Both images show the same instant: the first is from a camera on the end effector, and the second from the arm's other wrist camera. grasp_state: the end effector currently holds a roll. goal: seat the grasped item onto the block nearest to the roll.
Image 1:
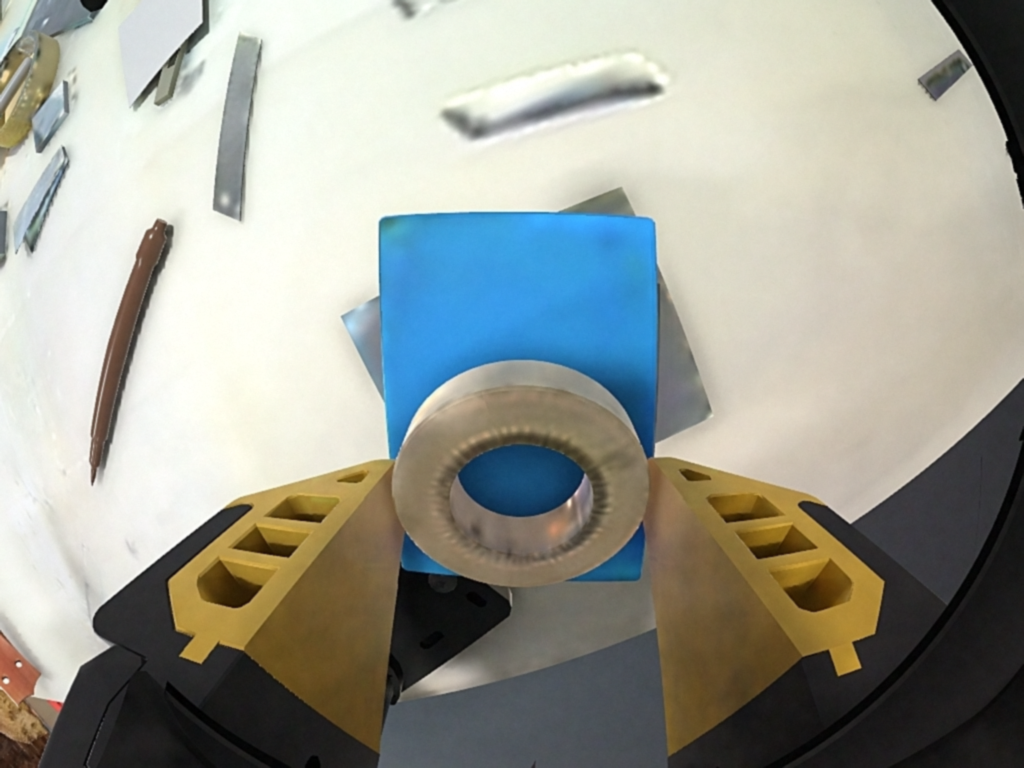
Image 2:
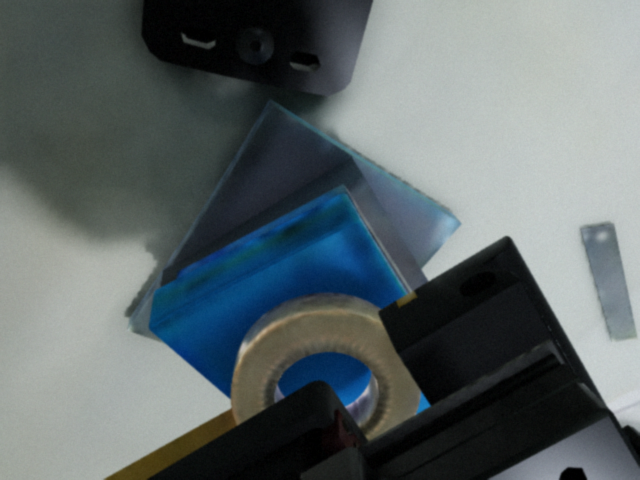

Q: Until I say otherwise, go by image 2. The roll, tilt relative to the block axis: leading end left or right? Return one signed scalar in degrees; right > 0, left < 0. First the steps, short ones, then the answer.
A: Leading end at (323, 372)
10 mm back along its center line: (326, 392)
If it were straight, that would be at (330, 397)
The difference has a component of 2.4 px left
At about 3.48 px/mm, that's 2.4 / 3.48 = 0.7 mm
Its rear end leans asin(0.7 / 10) = 4° that way, so its leading end points right
Final answer: 4

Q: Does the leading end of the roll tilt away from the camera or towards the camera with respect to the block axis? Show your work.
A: If it were straight, the roll would be seen about 47° from end-on
It's seen about 34° from end-on
Its rear end leans 47 - 34 = 13° towards the camera, so its leading end points away from the camera
Final answer: away

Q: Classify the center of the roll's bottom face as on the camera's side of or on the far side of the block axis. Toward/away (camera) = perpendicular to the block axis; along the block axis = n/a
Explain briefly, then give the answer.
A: Image 2: leading end at (323, 372), block at (330, 369)
Image 1: leading end at (521, 468), block at (523, 420)
Let g be the gap along the axis, d the offset away from image 2's camera, and s the offset to the right in image 2
s ≈ -2.3 mm
In image 2 it looks 0.1 mm out along the axis: 0.73 g + 0.68 d + 0.01 s = 0.1
In image 1 it looks 11.0 mm out along the axis: 0.27 g - 0.88 d - 0.38 s = 11.0
Solving: g = 8.5 mm, d = -8.9 mm
Final answer: camera's side
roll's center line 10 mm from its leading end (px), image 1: (521, 496)
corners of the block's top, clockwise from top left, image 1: (377, 216), (663, 215), (641, 581), (403, 584)
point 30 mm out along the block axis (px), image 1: (526, 466)
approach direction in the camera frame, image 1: [0.00, -0.19, 0.98]
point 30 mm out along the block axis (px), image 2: (352, 448)
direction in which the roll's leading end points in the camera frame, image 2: [-0.07, -0.33, 0.94]
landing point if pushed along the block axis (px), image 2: (318, 352)
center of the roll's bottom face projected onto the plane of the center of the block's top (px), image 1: (520, 456)
